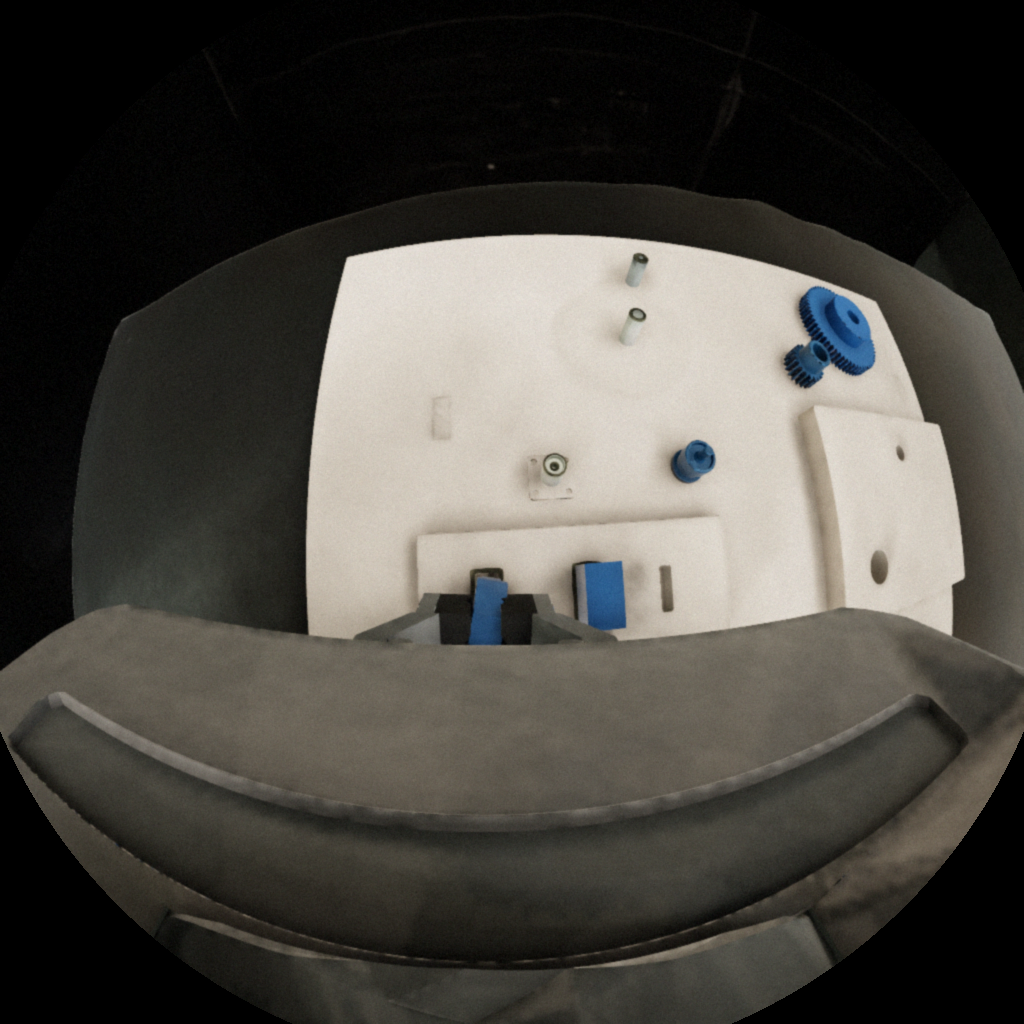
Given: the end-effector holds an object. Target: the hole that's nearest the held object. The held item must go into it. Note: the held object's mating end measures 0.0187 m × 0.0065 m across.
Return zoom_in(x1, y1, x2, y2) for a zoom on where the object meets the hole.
zoom_in(440, 550, 560, 670)
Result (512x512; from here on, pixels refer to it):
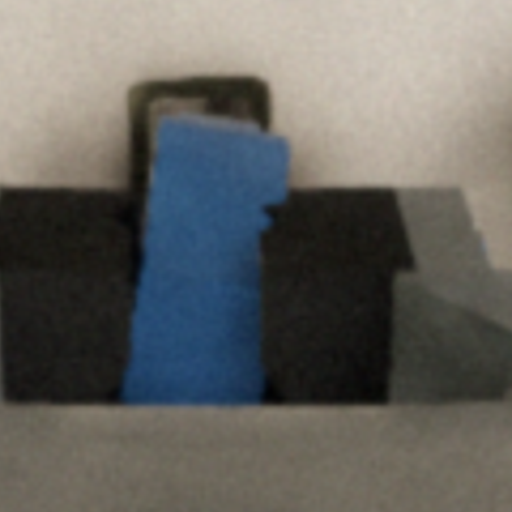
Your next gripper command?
Tilt the object's tail end 4 degrees left and 14 degrees up in the image, pivoting on its leading end. Twist it 13 degrees counterclockwise, as seen from its tail end. Then guide it straight in.
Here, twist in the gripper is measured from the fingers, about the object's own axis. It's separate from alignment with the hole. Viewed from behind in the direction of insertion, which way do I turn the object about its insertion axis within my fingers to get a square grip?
Anticlockwise
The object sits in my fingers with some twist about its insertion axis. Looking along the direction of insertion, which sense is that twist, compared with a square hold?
Clockwise
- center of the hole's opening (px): (204, 223)
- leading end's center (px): (200, 227)
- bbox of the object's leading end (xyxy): [142, 108, 260, 340]
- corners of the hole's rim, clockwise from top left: (145, 100), (251, 94), (265, 345), (159, 349)
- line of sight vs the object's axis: 17 degrees
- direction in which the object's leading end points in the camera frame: [-0.06, -0.07, 1.00]
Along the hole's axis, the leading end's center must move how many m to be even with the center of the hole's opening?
Can't tell exactly from nearly end-on: roughly 0.000 to 0.014 m. A side view would help.
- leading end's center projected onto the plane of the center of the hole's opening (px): (203, 225)
